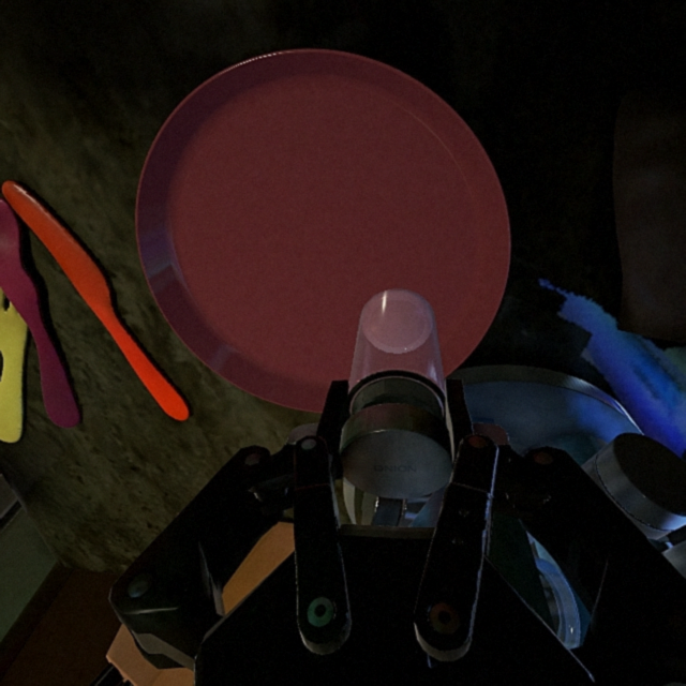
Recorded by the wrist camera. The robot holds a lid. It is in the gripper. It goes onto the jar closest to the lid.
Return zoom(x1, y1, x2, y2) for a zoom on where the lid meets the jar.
zoom(290, 350, 480, 540)
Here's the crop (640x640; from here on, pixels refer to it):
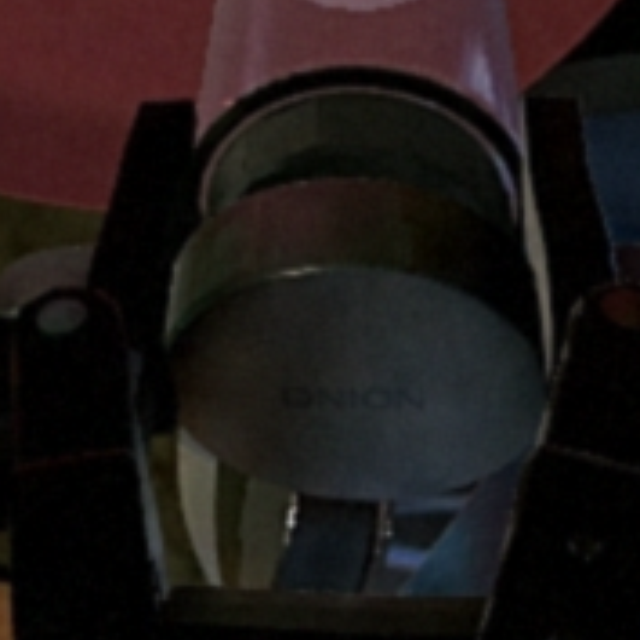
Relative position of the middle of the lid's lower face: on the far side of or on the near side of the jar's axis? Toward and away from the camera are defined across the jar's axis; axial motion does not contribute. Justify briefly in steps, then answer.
Leading end at [353, 304], jar at [355, 265]
Gap along the axis ≈ 3.2 mm
Pushed straight on, it lands at [353, 285]
Its miss has a component of 19.2 px to the far side
Scale that way ≈ 6.16 px/mm
Offset = 19.2 / 6.16 = 3.1 mm
=> far side
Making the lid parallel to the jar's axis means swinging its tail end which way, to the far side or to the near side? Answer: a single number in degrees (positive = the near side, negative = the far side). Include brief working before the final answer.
Leading end at [353, 304]
10 mm back along its center line: [351, 375]
If it were straight, that would be at [352, 369]
The difference has a component of 6.8 px to the far side
At about 6.23 px/mm, that's 6.8 / 6.23 = 1.1 mm
Its tail end leans asin(1.1 / 10) = 6° that way, so its leading end points to the near side
=> 6
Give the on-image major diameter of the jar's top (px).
316 px
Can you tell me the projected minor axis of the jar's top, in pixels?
230 px
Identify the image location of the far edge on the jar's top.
[354, 376]
